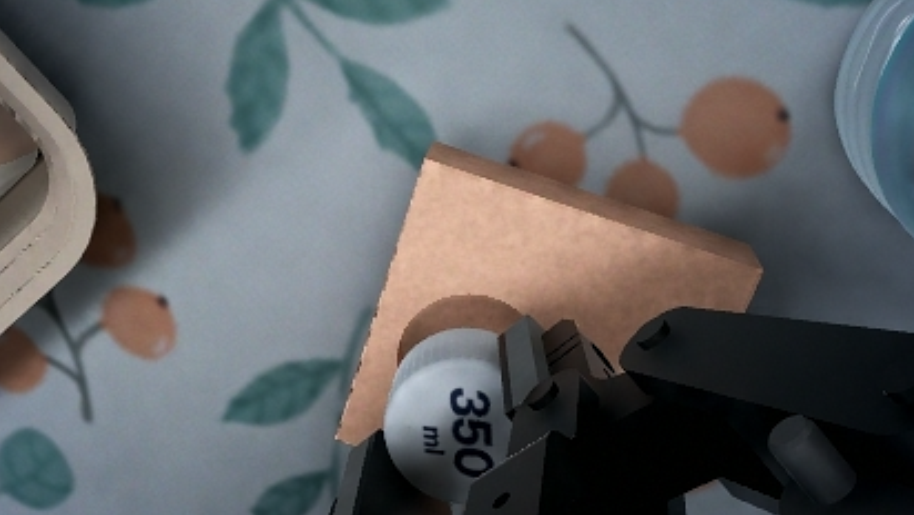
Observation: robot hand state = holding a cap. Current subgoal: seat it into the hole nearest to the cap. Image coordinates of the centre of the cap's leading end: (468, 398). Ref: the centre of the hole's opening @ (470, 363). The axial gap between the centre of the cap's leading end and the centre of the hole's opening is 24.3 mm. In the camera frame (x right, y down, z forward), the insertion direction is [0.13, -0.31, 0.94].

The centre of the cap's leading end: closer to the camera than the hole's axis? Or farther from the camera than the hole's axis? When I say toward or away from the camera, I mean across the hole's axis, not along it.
closer

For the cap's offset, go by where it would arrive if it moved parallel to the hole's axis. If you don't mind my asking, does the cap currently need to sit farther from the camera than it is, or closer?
farther
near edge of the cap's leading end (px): (480, 328)
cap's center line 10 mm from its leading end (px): (465, 423)
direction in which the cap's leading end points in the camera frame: [0.10, -0.30, 0.95]
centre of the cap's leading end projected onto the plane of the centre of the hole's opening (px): (476, 346)
